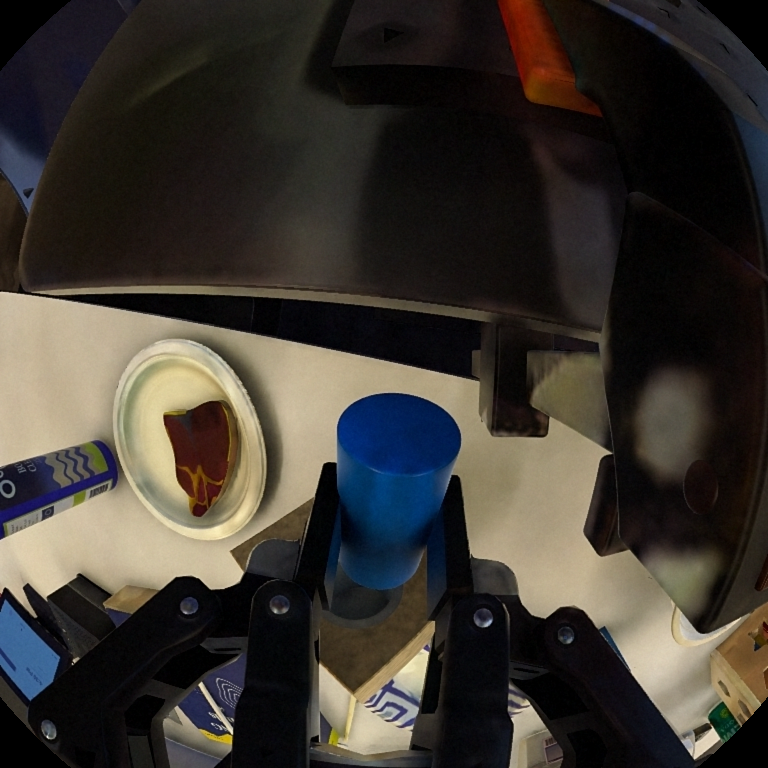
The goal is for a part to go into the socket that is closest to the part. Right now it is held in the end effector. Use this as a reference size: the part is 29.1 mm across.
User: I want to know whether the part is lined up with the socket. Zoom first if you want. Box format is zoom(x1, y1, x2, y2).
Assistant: zoom(250, 350, 600, 700)
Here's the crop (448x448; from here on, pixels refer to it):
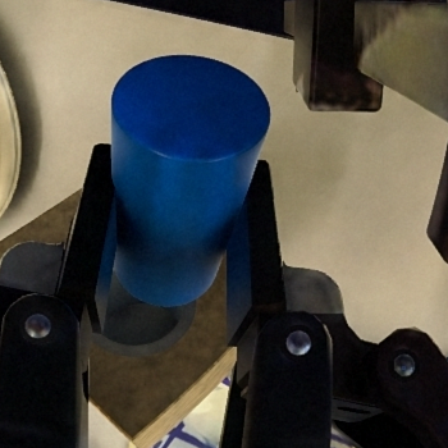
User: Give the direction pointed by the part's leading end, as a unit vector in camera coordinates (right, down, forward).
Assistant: [-0.08, 0.83, 0.54]
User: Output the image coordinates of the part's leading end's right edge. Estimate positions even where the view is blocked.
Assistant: (216, 255)
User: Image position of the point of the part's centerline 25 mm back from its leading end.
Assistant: (173, 211)
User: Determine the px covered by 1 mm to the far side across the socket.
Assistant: 2.7
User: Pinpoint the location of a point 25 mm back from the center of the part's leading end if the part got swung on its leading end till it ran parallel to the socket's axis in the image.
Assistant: (162, 208)
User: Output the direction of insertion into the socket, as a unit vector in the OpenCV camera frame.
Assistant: [0.02, 0.85, 0.52]
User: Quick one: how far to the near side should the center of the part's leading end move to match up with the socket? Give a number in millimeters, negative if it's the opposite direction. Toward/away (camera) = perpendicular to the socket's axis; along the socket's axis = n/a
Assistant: 0.1
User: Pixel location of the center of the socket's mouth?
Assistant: (134, 301)
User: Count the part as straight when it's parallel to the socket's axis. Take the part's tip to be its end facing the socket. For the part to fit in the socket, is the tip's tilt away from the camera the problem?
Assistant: Yes
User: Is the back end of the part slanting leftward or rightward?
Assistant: It slants rightward.
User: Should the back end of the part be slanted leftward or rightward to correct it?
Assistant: It should be slanted leftward.
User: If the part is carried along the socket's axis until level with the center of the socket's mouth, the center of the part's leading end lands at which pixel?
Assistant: (167, 297)
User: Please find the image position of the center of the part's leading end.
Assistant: (165, 260)
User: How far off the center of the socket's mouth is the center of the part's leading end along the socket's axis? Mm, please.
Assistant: 24.5 mm
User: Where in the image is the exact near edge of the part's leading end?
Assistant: (172, 307)
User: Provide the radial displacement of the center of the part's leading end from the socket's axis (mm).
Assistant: 10.6
